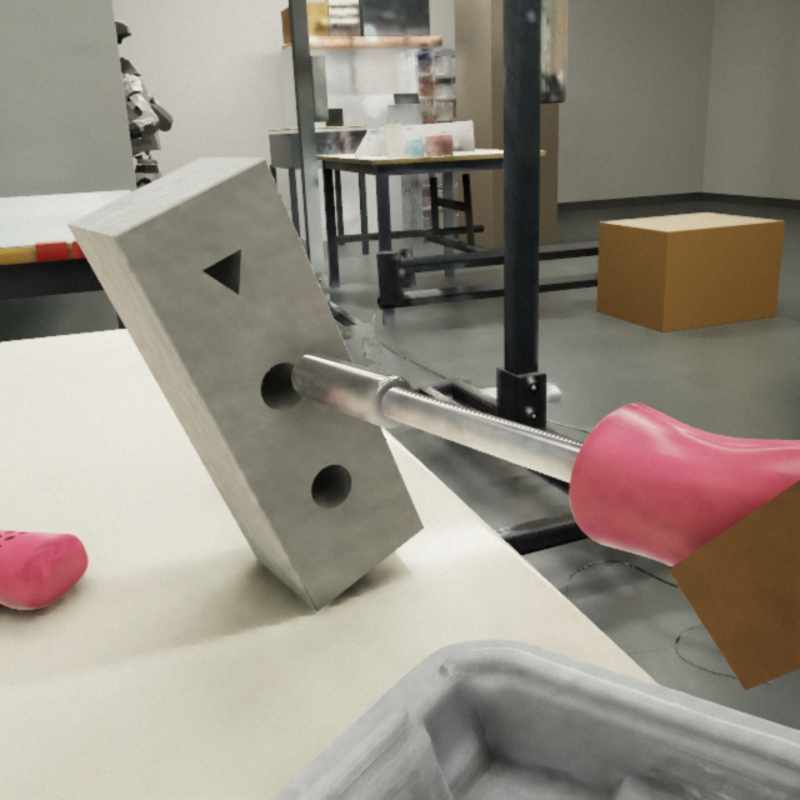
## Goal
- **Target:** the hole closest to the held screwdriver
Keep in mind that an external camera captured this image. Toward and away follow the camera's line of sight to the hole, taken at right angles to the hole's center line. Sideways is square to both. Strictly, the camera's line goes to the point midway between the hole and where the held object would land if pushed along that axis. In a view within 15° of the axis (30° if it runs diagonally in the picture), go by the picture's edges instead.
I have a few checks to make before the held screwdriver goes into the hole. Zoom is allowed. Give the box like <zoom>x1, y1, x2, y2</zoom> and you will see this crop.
<zoom>210, 290, 420, 500</zoom>
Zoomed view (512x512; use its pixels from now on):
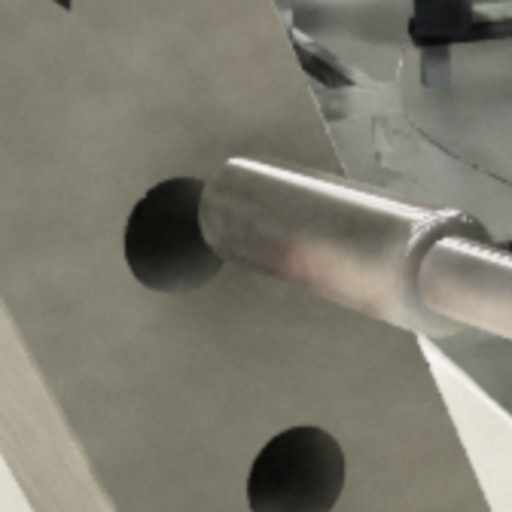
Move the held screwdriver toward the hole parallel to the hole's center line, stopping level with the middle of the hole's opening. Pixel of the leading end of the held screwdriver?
(202, 189)
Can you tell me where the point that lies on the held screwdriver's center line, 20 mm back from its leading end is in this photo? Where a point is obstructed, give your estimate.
(360, 246)
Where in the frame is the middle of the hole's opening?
(179, 236)
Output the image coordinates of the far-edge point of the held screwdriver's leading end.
(290, 229)
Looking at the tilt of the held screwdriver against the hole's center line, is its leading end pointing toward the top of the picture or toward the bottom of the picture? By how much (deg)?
2 deg down
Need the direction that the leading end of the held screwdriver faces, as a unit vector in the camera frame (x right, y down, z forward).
[-0.55, -0.18, 0.81]
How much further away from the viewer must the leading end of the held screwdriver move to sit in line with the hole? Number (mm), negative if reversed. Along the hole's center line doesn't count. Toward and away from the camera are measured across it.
-0.1
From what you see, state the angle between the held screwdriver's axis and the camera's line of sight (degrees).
29
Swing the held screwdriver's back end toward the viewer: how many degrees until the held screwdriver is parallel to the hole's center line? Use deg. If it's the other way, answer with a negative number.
-2
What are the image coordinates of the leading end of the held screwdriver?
(246, 208)
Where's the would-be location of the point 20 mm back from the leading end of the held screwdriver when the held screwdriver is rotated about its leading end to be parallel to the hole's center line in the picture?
(362, 259)
